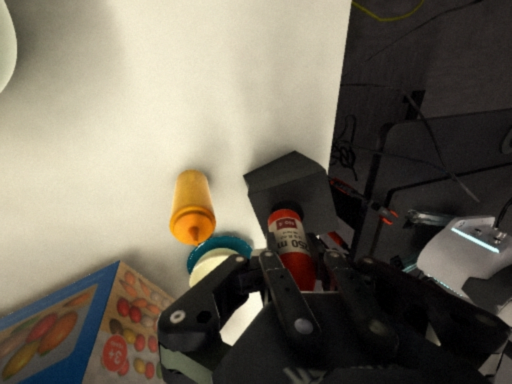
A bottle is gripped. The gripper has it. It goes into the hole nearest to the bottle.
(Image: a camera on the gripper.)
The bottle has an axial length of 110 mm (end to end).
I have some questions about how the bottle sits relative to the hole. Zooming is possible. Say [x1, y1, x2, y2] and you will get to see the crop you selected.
[240, 170, 350, 280]
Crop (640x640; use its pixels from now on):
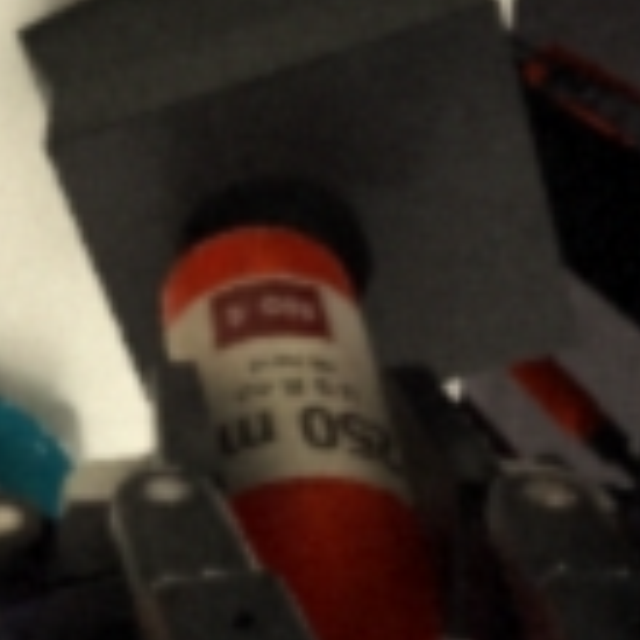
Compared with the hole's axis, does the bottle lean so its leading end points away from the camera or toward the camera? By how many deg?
toward, 12 degrees
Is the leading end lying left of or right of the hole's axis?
left
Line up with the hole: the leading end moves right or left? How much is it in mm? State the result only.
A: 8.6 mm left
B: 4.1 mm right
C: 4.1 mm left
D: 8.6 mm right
B
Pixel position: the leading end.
(252, 291)
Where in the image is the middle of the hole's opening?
(271, 267)
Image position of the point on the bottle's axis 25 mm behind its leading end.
(274, 399)
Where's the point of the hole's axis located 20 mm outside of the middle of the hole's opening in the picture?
(284, 326)
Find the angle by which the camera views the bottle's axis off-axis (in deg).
42 degrees
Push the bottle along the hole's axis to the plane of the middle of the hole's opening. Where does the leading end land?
(247, 268)
